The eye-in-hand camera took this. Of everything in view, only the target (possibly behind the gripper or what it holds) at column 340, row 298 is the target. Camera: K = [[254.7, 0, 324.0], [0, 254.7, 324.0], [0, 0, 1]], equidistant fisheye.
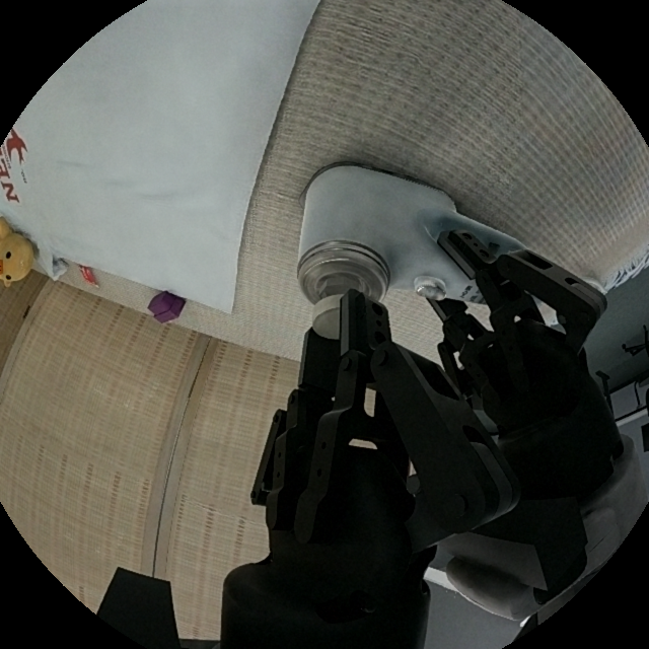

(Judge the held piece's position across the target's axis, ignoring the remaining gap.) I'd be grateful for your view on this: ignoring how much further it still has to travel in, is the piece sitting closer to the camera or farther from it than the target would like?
farther
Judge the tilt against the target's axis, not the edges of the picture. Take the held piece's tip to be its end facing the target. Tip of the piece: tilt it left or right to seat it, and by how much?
Right by 11°
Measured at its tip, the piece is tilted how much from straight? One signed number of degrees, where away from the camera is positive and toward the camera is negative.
+3°
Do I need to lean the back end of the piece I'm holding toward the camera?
No.
